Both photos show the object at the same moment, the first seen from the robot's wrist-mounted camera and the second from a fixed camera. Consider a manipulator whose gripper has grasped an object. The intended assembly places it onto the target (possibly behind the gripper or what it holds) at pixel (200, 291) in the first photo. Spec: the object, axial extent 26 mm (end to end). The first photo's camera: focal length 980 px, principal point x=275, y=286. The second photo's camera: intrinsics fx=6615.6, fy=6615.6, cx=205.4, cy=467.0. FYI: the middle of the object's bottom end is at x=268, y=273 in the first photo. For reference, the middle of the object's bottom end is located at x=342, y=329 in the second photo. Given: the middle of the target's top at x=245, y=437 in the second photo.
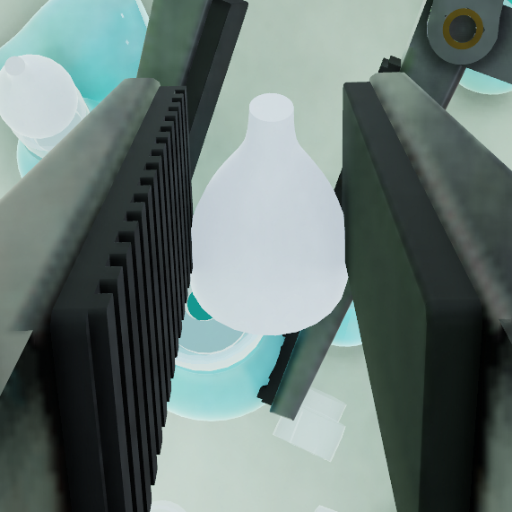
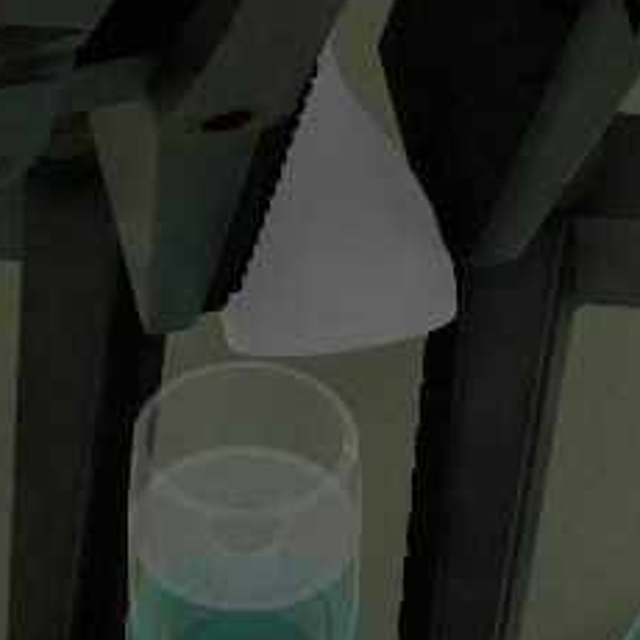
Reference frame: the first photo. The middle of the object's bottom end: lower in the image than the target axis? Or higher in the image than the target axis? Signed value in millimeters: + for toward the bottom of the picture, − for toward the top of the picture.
-1
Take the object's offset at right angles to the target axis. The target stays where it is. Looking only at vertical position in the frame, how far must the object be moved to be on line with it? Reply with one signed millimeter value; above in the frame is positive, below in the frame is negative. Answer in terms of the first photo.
-1 mm
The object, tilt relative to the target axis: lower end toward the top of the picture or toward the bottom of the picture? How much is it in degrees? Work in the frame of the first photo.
34° down
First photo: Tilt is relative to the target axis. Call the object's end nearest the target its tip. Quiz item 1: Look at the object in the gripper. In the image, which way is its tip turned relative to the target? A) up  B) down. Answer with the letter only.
B
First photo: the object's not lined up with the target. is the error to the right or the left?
to the right
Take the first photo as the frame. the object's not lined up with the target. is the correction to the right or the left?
to the left
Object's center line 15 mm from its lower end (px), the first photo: x=270, y=184
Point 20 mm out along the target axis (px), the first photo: x=191, y=271
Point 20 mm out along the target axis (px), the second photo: x=244, y=265
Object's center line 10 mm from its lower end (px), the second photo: x=326, y=213
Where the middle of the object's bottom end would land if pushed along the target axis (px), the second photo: x=342, y=409
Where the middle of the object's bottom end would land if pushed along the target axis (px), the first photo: x=266, y=282
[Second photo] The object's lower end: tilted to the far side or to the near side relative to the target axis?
Near side
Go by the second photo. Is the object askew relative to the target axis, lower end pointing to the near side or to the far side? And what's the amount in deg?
33° to the near side
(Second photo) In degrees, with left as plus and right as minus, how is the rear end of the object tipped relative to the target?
+8°
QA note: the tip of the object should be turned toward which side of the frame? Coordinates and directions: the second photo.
Left
